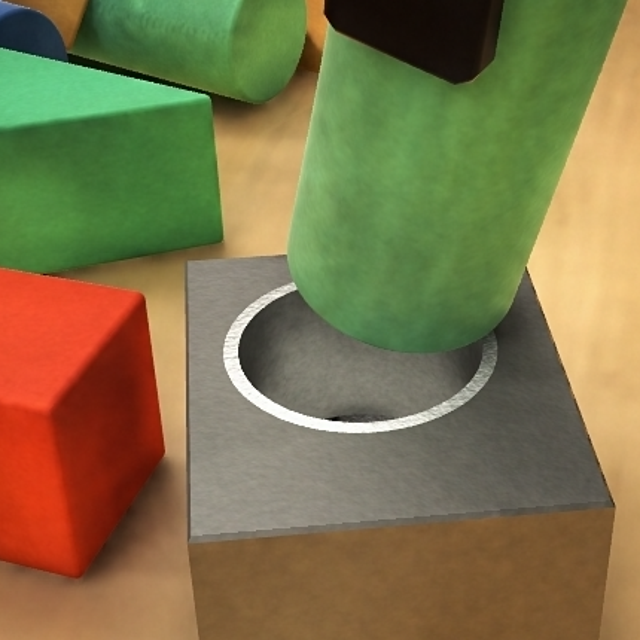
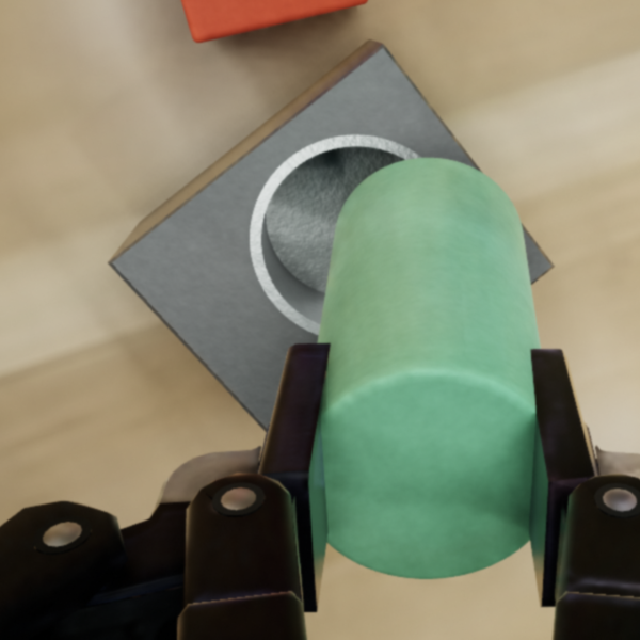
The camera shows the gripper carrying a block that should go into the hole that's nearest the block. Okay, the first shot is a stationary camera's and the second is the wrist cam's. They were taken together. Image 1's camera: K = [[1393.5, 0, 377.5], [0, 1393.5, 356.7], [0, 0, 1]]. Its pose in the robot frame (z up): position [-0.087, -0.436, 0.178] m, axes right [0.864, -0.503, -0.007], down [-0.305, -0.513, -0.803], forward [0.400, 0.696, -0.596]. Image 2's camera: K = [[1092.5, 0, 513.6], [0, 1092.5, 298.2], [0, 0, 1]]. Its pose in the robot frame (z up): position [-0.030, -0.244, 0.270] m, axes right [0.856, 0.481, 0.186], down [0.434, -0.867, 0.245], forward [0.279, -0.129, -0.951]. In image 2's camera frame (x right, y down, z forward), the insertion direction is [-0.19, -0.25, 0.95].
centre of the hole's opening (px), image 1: x=360, y=345
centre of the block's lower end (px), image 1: x=401, y=265
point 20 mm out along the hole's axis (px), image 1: x=358, y=238
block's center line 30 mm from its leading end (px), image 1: x=440, y=128
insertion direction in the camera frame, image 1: [0.01, 0.80, 0.60]
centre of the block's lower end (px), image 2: x=429, y=242
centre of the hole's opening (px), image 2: x=357, y=240
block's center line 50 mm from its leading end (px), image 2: x=429, y=385
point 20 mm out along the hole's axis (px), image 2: x=363, y=261
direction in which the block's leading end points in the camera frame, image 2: [-0.06, -0.51, 0.86]
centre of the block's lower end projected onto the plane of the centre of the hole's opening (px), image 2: x=425, y=235
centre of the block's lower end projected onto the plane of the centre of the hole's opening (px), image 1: x=401, y=301
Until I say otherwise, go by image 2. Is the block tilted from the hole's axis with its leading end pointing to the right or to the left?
right
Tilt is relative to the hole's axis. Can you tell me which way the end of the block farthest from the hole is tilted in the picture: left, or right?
Left
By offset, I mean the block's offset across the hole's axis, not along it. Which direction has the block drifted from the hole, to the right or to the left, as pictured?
It has drifted to the right.
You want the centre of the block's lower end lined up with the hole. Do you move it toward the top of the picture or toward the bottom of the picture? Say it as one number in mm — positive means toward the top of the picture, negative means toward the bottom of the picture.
-1
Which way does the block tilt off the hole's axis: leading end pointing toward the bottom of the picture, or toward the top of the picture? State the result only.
up
